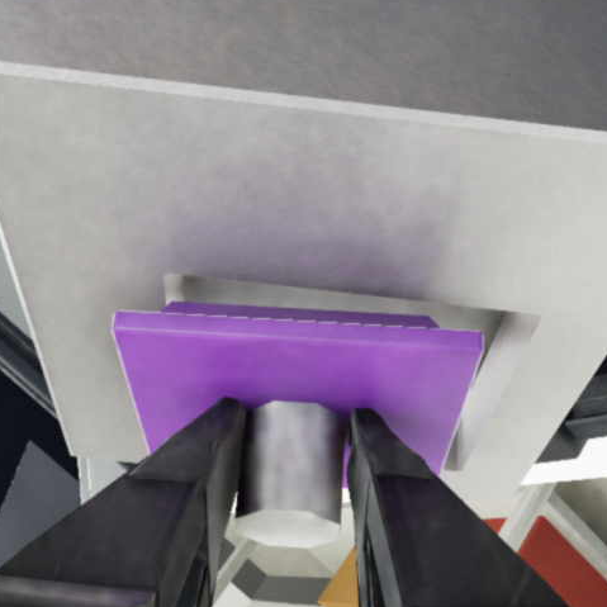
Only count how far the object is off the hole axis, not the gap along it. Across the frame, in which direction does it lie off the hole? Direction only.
left
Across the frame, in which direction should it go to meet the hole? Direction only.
right
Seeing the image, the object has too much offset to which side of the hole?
The left
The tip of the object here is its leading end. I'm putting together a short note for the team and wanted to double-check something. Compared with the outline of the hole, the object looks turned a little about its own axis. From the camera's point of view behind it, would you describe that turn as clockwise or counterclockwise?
Counterclockwise
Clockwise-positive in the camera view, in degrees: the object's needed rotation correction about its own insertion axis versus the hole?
3°
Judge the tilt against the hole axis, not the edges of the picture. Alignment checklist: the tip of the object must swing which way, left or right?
right
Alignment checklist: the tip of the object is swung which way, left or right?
left
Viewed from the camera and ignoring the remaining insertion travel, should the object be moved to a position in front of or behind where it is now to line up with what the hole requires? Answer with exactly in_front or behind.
behind
